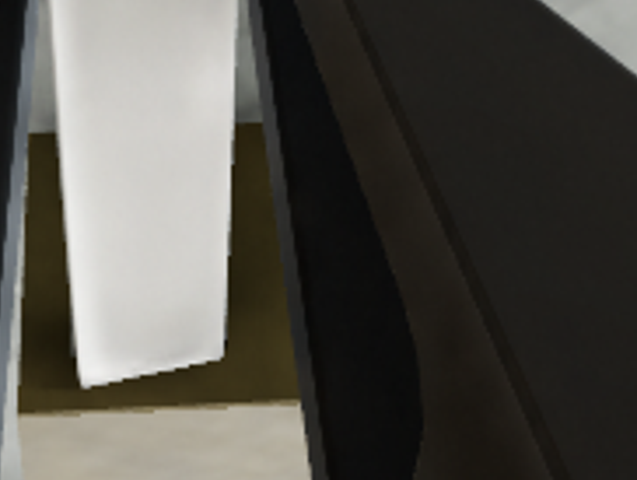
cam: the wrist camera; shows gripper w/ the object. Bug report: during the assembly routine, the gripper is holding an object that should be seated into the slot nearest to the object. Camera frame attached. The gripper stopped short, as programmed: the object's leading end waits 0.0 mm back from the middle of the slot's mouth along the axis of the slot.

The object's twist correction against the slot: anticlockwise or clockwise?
The twist correction is clockwise.
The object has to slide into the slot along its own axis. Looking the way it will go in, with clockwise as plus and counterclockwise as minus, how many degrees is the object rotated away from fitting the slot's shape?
-8°
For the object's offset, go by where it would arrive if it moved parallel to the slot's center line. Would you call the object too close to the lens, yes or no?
Yes
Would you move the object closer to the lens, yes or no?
No
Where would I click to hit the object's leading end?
(149, 354)
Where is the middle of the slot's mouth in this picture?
(147, 326)
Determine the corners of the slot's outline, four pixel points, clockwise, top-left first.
(70, 303), (222, 296), (228, 349), (70, 357)
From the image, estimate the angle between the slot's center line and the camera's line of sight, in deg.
29
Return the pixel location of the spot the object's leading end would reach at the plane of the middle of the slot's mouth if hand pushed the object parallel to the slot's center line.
(149, 354)
